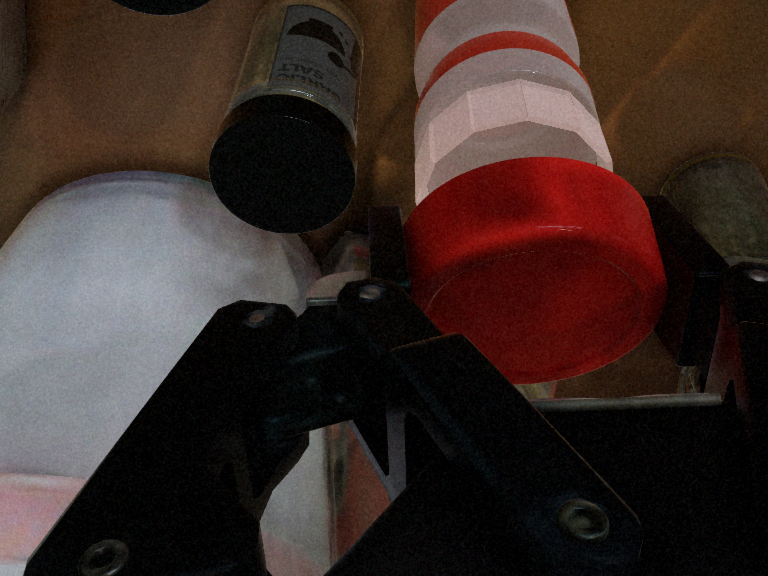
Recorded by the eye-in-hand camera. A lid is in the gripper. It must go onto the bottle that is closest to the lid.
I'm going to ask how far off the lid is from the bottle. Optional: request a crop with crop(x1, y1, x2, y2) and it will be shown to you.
crop(338, 0, 768, 430)
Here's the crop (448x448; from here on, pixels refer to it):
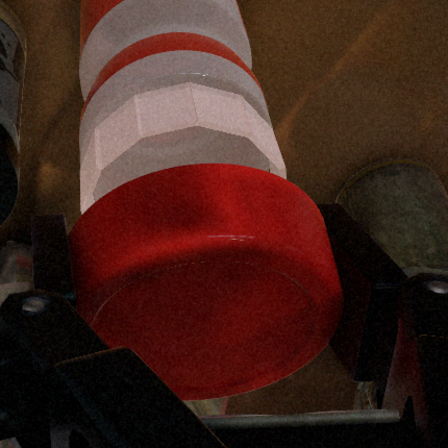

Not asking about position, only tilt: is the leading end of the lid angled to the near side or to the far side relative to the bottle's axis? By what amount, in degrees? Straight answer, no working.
7° to the near side

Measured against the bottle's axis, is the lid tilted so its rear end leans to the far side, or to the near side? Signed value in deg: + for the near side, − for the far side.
-7

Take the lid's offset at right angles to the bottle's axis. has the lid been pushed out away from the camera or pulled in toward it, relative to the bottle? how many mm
pulled in toward the camera, 3.9 mm

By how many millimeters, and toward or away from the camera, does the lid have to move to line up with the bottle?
3.9 mm away from the camera.

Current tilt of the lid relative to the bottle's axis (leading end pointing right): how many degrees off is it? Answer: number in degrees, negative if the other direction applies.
1

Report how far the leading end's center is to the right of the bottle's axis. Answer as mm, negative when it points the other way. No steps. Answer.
-0.4

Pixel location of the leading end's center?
x=191, y=259

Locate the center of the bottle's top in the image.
x=184, y=210

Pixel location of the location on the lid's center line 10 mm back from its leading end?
x=196, y=296

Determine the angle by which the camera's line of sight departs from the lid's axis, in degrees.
50

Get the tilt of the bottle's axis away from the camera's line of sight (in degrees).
39

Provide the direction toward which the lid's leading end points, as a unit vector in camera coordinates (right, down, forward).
[0.01, -0.79, 0.62]

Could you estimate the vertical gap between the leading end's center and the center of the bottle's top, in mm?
21.2

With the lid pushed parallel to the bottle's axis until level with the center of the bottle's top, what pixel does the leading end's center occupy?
x=180, y=197

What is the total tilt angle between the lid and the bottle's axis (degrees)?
7
